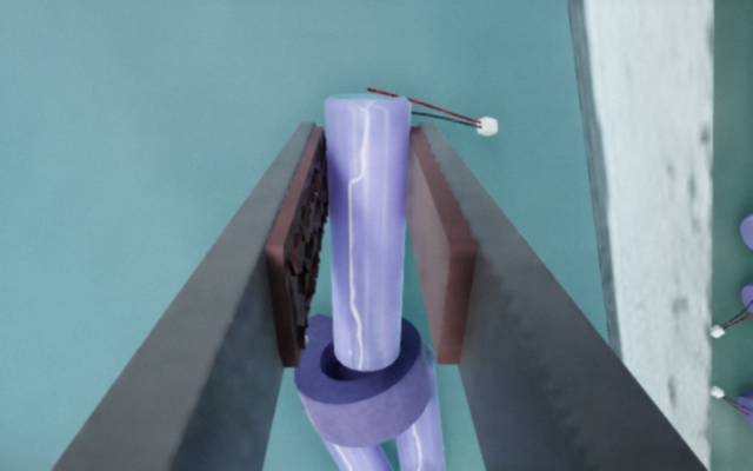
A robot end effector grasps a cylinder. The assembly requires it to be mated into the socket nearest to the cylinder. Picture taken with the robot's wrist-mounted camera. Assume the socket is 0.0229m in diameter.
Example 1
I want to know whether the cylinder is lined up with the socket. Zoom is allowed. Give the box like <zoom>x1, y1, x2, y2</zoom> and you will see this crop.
<zoom>140, 30, 520, 410</zoom>
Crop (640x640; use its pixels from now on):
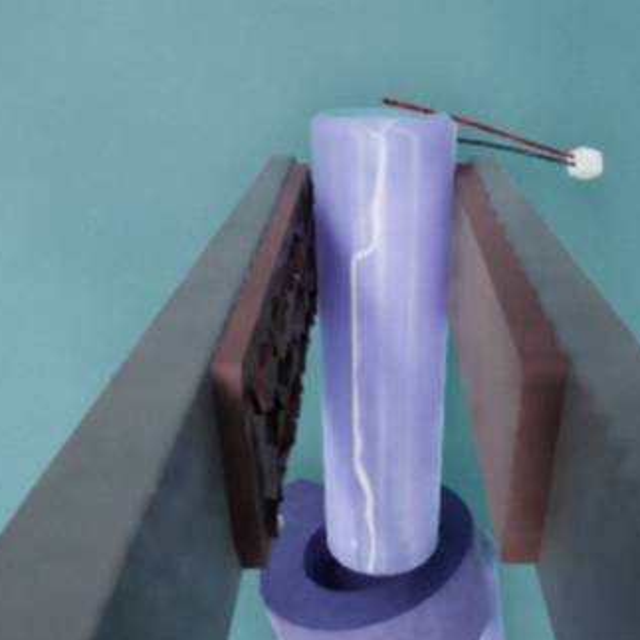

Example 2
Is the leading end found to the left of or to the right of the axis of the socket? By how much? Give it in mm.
2.9 mm right

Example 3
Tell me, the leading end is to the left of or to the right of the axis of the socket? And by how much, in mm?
2.9 mm right

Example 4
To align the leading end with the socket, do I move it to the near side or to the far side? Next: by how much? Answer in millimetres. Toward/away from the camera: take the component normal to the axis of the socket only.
7.5 mm to the far side

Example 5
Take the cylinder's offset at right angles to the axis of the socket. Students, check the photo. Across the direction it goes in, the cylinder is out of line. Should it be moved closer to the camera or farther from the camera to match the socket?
Farther

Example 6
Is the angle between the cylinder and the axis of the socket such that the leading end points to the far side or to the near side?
Far side

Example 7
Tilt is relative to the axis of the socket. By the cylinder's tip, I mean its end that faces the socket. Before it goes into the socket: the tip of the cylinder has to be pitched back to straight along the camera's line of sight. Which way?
Toward the lens

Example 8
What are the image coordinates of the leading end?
(382, 540)

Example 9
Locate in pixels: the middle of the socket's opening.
(364, 542)

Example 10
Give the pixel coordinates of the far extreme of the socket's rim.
(353, 506)

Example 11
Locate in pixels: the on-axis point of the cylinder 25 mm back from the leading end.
(383, 408)

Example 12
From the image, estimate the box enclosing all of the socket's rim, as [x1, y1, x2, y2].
[303, 501, 427, 591]

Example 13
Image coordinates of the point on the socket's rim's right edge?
(425, 520)

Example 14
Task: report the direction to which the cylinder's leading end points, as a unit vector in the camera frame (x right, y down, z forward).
[-0.02, 0.92, 0.40]

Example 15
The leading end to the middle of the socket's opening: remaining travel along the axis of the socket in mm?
4.9 mm

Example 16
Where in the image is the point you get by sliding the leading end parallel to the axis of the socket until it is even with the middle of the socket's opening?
(389, 563)

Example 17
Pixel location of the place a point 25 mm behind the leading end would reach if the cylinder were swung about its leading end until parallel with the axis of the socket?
(340, 412)

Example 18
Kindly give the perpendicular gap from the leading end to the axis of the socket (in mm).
8.0
